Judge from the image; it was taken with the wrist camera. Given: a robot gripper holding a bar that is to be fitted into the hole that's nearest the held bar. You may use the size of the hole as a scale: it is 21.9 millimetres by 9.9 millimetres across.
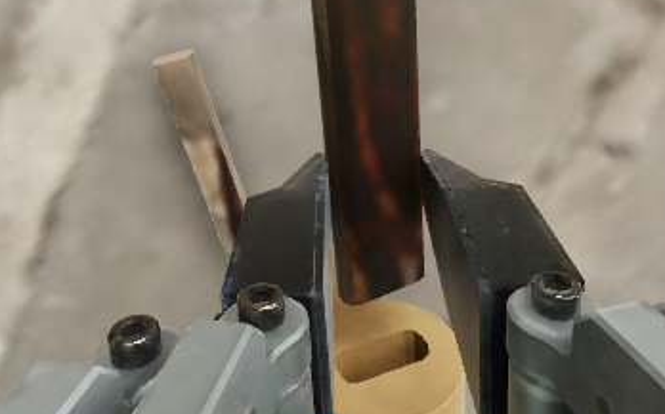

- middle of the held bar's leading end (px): (381, 282)
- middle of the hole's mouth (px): (382, 355)
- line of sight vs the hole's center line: 45°
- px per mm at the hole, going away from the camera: 3.4
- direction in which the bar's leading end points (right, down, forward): [0.08, 0.93, 0.35]
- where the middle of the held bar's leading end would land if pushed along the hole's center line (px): (385, 356)
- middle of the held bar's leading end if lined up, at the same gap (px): (378, 281)

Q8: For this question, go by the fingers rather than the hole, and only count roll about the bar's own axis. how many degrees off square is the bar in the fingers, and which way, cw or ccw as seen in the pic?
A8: 26° ccw

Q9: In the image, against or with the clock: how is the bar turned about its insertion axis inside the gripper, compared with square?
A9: against the clock

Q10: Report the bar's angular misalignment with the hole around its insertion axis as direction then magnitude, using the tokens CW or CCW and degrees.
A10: CCW 6

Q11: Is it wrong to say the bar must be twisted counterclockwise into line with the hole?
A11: Yes

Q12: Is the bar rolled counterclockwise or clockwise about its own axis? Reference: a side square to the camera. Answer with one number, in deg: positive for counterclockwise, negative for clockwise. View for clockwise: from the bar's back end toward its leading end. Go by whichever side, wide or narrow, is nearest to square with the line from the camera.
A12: 29

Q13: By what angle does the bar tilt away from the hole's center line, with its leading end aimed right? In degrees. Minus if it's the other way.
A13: 0
